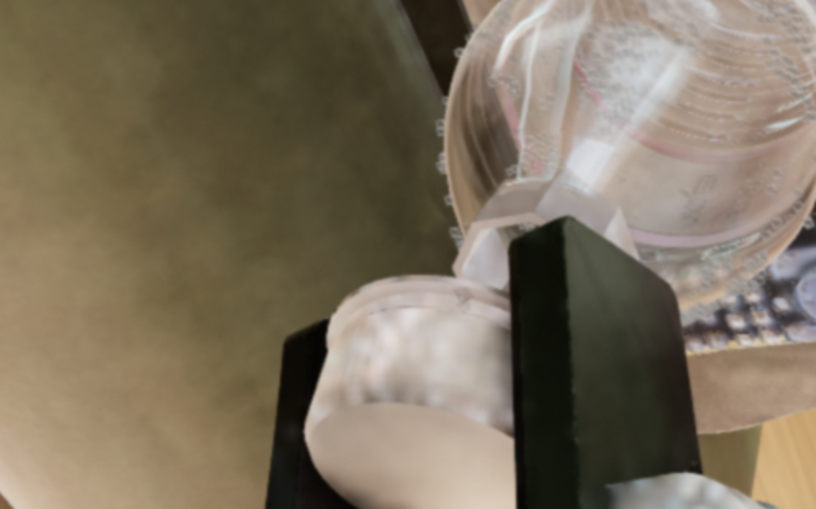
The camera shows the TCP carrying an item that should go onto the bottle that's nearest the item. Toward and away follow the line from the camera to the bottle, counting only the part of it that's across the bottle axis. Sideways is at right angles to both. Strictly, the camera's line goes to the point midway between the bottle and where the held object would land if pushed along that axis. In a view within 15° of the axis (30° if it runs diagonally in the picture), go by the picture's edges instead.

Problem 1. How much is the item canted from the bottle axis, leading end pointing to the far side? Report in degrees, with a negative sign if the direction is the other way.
-6
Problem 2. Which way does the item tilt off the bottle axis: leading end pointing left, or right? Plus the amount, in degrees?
13° left
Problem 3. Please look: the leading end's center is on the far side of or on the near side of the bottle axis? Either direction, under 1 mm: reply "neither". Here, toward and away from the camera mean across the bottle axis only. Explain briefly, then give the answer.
Leading end at [463, 367], bottle at [533, 286]
Gap along the axis ≈ 30.7 mm
Pushed straight on, it lands at [560, 217]
Its miss has a component of 72.6 px to the near side
Scale that way ≈ 5.58 px/mm
Offset = 72.6 / 5.58 = 13.0 mm
So: Near side
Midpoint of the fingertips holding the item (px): [471, 309]
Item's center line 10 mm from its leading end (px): [438, 445]
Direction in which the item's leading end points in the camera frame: [0.24, -0.72, 0.65]
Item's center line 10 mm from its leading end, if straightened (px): [422, 430]
